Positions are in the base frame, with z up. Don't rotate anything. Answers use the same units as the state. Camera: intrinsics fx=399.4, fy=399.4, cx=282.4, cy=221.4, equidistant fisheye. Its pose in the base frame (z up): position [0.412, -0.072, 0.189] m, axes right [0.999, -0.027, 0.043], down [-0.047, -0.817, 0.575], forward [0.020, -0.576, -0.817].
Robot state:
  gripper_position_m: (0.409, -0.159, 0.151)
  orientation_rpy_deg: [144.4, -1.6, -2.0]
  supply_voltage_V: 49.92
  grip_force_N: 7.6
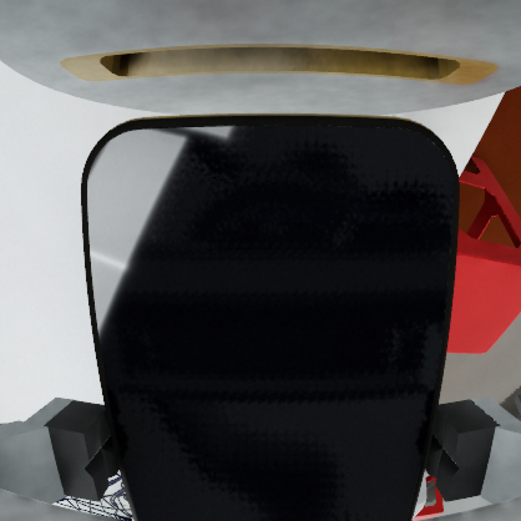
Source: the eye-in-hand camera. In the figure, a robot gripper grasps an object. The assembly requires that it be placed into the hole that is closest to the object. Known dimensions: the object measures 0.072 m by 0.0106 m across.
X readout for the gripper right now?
0.409 m

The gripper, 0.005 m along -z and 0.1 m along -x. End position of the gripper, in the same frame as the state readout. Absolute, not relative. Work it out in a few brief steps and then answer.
Now at (0.409, -0.159, 0.151)
Move by (-0.100, 0.000, -0.005)
x: 0.409 - 0.100 = 0.309
y: -0.159 + 0.000 = -0.159
z: 0.151 - 0.005 = 0.146
Final answer: (0.309, -0.159, 0.146)
